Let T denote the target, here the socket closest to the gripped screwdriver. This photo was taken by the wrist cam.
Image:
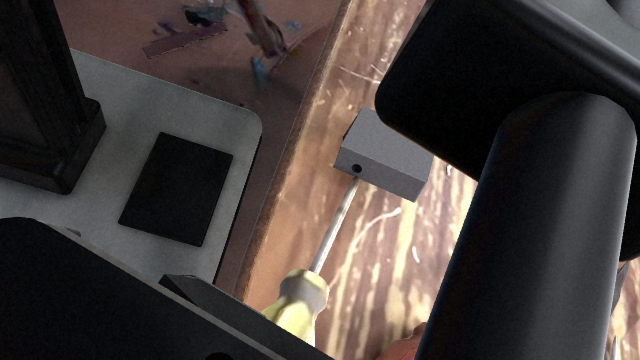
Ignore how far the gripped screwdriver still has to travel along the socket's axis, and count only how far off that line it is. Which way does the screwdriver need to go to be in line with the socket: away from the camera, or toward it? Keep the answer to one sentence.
It needs to go toward the camera.

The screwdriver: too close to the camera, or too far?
Too far

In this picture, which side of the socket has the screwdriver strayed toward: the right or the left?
It has strayed toward the right.
